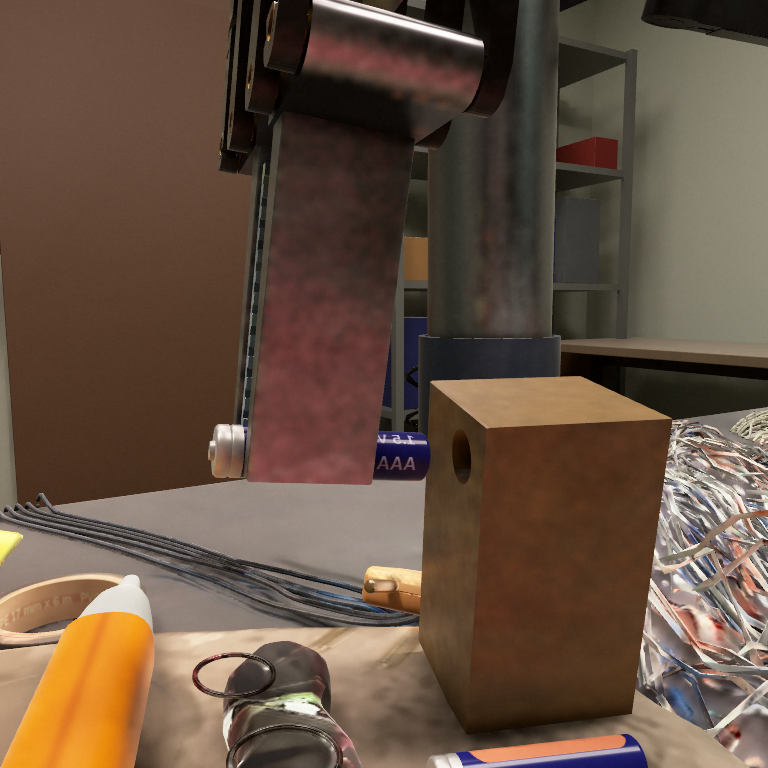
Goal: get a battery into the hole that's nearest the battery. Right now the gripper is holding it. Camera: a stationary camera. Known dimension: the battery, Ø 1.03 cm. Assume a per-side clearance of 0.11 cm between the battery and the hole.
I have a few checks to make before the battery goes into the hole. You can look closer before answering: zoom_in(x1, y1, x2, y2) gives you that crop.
zoom_in(370, 370, 530, 530)
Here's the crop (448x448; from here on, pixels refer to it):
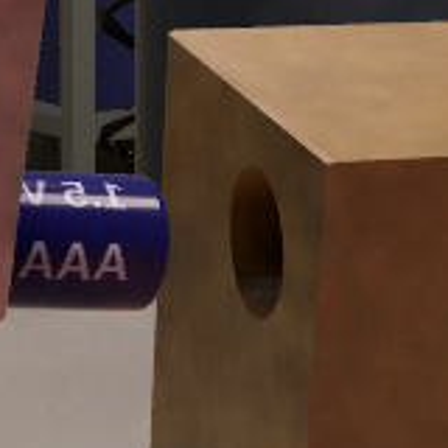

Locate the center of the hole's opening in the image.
[255, 242]

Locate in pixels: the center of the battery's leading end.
[146, 243]

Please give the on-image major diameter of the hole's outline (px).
156 px

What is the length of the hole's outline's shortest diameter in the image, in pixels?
52 px

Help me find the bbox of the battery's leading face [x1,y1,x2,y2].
[121, 175, 173, 310]

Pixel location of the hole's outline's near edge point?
[282, 240]

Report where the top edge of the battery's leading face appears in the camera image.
[147, 175]

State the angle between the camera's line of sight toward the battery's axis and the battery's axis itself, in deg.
67°

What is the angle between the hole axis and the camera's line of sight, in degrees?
70°

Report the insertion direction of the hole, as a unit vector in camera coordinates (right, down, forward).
[0.97, -0.03, 0.23]

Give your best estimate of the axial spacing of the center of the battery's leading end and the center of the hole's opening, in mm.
11.0 mm

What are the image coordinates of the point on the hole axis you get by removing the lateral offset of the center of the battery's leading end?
[124, 250]

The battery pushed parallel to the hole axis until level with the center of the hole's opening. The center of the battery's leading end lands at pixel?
[282, 235]

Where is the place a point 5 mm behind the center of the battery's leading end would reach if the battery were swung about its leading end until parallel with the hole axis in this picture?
[83, 246]

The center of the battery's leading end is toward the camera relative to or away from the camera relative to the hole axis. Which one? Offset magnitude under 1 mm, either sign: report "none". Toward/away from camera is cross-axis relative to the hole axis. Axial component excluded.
toward

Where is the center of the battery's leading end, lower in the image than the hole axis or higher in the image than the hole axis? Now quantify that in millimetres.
higher, 0.4 mm

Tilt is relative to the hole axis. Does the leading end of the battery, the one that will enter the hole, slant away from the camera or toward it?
away
